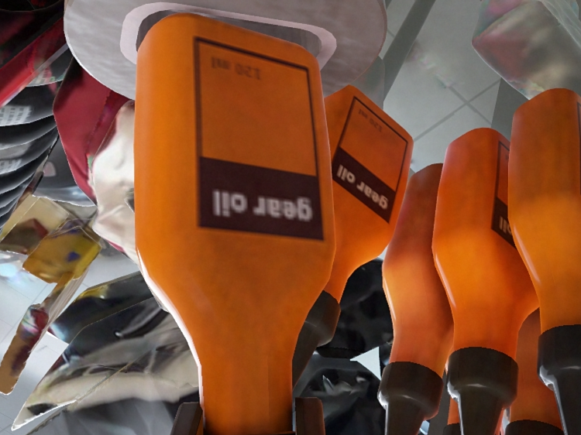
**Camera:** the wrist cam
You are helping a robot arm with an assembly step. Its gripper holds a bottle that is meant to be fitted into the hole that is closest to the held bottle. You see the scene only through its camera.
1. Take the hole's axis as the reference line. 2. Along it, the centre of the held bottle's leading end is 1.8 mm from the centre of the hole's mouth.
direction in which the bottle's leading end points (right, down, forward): [-0.07, -0.94, 0.32]
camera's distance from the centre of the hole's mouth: 20.2 cm

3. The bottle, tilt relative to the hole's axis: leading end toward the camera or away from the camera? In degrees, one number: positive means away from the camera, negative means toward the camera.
3

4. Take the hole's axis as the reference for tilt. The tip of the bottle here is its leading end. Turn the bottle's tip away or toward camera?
toward

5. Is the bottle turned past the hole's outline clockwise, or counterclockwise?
clockwise

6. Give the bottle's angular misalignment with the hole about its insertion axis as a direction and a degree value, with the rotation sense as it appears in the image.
clockwise 11 deg
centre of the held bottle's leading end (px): (230, 52)

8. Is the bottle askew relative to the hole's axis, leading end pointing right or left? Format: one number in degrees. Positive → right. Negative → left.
0

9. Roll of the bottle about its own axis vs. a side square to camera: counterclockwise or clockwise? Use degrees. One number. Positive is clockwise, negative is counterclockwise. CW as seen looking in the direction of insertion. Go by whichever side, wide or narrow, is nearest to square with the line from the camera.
27
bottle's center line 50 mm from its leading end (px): (237, 198)
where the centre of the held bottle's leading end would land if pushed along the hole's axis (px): (230, 47)

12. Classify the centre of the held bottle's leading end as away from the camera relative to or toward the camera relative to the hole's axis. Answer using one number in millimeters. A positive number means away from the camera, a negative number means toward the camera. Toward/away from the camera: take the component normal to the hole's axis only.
-0.7
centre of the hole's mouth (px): (230, 48)
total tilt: 3 degrees
